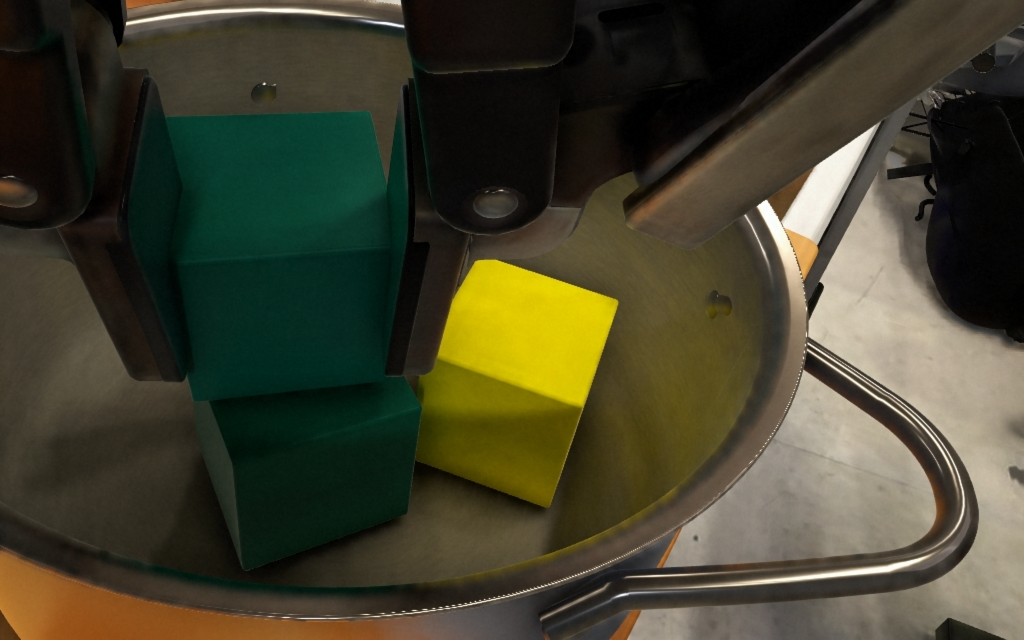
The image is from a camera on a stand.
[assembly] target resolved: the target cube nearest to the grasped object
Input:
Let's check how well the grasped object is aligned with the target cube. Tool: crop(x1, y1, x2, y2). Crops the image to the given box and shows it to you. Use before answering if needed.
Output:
crop(140, 0, 680, 540)
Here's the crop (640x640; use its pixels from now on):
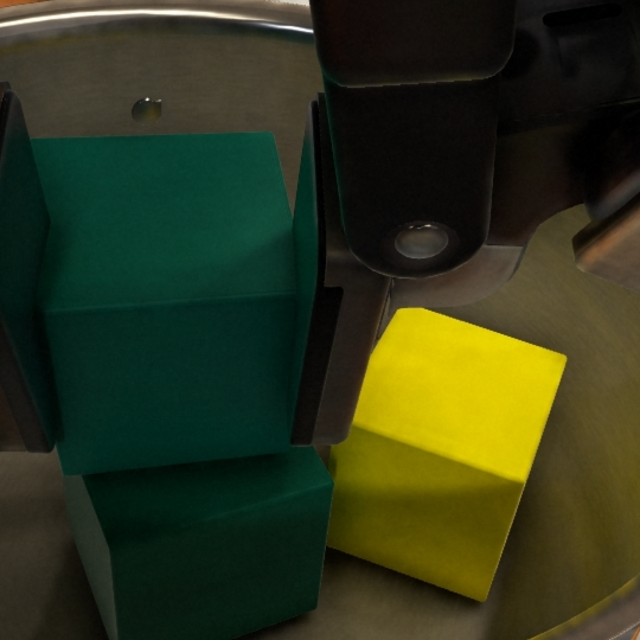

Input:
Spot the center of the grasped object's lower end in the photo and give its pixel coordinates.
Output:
[176, 378]

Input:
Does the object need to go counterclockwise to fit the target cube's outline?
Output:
Yes

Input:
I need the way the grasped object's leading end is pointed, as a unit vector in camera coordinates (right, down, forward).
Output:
[-0.14, 0.65, 0.75]

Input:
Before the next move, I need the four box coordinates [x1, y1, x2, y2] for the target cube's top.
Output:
[47, 341, 338, 550]

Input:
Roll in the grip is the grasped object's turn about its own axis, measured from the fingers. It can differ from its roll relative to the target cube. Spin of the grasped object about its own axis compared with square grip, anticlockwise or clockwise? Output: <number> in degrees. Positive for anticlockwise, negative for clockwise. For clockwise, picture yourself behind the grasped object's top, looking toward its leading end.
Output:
7

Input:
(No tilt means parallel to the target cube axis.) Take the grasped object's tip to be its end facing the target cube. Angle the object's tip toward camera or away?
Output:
toward

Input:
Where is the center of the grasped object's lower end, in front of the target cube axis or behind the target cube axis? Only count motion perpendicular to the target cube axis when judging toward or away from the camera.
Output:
Behind

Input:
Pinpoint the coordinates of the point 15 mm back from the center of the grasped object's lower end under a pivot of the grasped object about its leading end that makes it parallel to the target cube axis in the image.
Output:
[174, 291]

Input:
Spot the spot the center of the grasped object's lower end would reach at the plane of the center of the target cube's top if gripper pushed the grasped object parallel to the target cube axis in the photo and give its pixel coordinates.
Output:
[176, 395]

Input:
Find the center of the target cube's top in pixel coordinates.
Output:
[190, 434]

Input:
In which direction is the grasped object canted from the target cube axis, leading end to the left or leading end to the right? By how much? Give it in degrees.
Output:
Right, 2°

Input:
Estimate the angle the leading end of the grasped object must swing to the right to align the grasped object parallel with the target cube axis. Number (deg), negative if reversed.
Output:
-2

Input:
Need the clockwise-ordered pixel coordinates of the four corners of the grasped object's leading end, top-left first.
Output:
[60, 308], [270, 294], [300, 452], [62, 479]

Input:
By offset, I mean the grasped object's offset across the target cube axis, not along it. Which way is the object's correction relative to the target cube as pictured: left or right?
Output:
Right

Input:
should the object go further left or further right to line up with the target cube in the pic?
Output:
further right

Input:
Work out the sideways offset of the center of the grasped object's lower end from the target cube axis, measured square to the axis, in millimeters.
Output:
8 mm
